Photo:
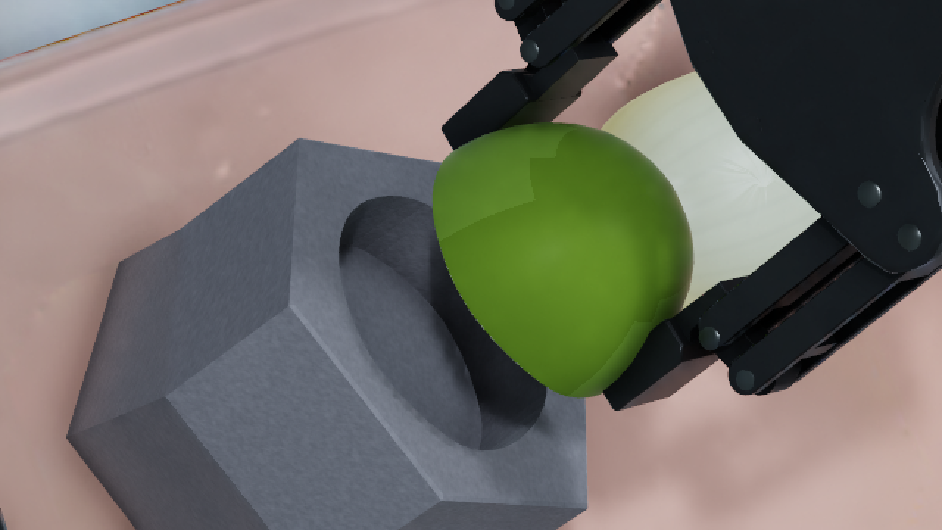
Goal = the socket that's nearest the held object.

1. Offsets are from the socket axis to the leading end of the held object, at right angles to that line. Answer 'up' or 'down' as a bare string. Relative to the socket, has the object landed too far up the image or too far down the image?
down
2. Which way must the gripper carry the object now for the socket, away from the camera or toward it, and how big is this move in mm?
Away from the camera, 3 mm.
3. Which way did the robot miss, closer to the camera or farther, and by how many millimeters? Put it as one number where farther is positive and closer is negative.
-3 mm
